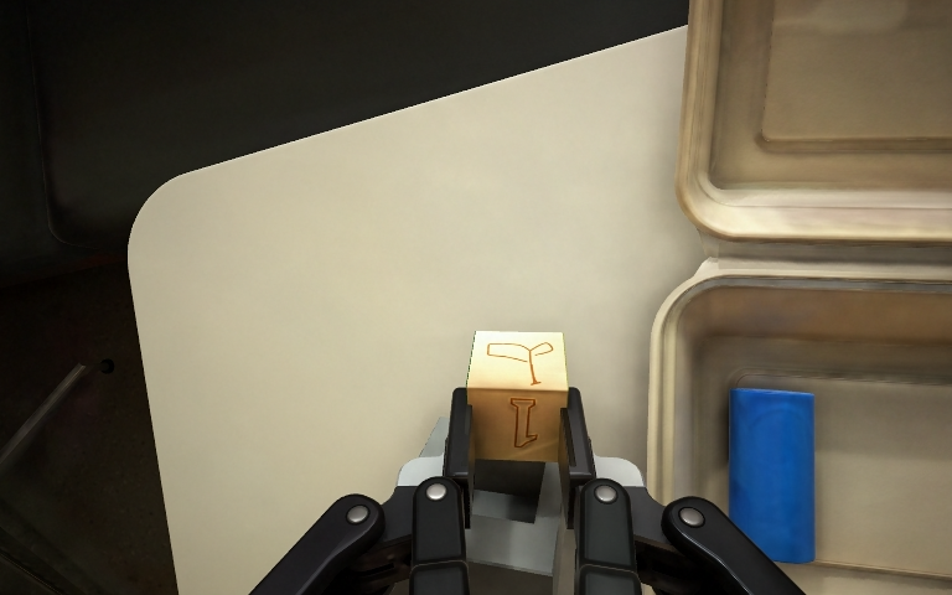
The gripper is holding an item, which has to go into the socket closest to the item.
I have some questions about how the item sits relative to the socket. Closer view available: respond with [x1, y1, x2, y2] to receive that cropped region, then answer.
[370, 305, 660, 595]
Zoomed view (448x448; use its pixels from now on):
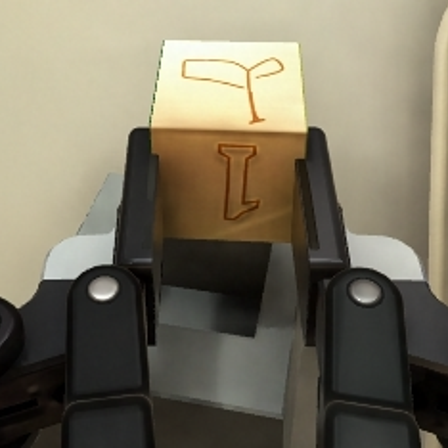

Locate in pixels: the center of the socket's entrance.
[196, 276]

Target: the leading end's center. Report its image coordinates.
[229, 190]

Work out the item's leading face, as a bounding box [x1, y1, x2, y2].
[155, 143, 301, 245]

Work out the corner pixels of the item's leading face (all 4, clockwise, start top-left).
[168, 143], [294, 147], [301, 245], [155, 238]

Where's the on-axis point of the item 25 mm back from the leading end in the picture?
[229, 100]

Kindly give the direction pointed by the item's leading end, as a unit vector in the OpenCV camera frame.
[0.04, 0.87, 0.50]

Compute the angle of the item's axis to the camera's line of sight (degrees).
46.2°

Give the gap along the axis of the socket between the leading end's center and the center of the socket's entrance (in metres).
0.021 m

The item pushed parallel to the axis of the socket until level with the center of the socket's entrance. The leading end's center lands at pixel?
[229, 267]

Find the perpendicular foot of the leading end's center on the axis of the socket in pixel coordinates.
[195, 198]

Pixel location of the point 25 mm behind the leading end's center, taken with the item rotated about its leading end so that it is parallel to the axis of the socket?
[229, 90]

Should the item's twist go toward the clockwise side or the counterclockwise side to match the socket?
clockwise

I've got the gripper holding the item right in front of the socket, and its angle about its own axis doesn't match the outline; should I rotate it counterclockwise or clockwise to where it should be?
Rotate it 8.2° clockwise.

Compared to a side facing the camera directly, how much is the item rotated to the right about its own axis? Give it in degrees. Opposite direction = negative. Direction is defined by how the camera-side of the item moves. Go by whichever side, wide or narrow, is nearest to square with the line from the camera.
-1.5

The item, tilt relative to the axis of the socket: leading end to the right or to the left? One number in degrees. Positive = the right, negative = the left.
+0.2

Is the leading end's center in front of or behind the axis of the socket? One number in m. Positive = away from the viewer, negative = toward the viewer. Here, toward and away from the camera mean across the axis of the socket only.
+0.003

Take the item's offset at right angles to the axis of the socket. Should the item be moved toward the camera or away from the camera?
toward the camera

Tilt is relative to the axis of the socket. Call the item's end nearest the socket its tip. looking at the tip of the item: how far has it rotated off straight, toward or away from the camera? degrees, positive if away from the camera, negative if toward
+8.4°

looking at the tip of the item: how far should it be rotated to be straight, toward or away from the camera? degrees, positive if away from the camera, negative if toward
-8.4°

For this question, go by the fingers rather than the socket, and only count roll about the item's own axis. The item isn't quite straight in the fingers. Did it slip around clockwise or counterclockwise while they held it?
It slipped around clockwise, 2.8 degrees.
